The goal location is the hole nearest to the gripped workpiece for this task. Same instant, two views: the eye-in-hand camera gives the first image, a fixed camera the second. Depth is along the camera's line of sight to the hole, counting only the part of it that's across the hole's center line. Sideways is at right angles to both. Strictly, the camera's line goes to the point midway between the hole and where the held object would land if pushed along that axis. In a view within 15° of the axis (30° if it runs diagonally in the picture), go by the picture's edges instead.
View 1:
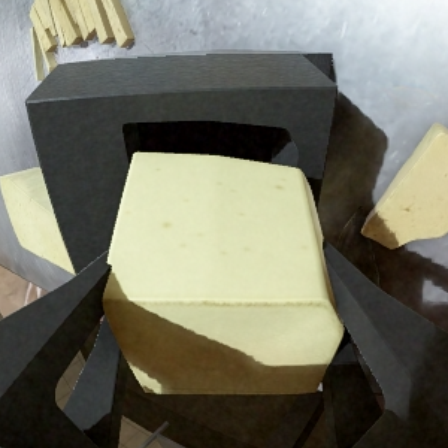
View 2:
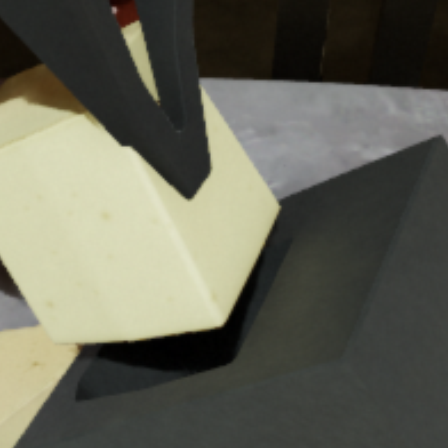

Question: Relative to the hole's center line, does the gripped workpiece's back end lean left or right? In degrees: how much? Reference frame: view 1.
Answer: Left, 9°
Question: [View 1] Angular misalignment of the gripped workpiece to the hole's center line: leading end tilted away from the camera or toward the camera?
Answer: Away
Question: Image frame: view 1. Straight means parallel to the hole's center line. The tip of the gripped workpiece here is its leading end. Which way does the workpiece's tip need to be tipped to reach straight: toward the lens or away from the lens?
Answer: Toward the lens, by 2°.
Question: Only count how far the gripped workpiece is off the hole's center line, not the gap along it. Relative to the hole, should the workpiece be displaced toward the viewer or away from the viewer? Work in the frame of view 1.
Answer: Toward the viewer
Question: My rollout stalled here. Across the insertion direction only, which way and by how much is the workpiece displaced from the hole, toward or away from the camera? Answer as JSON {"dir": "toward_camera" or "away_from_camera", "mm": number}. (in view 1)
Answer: {"dir": "away_from_camera", "mm": 8.1}
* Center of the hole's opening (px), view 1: (215, 180)
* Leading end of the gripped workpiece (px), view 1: (224, 211)
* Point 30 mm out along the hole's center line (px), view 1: (225, 234)
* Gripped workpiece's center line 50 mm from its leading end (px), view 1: (220, 326)
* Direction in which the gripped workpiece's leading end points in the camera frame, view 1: [-0.02, -0.50, 0.87]
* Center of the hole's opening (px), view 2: (175, 327)
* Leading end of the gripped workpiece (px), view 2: (159, 283)
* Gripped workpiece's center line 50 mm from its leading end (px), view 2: (61, 122)
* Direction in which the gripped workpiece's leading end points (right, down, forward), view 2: [0.42, 0.72, 0.55]
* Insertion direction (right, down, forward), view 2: [0.54, 0.71, 0.45]
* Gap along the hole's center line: 9.5 mm
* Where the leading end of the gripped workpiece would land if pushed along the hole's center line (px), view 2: (180, 311)
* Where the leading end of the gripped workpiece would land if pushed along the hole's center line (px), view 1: (221, 196)
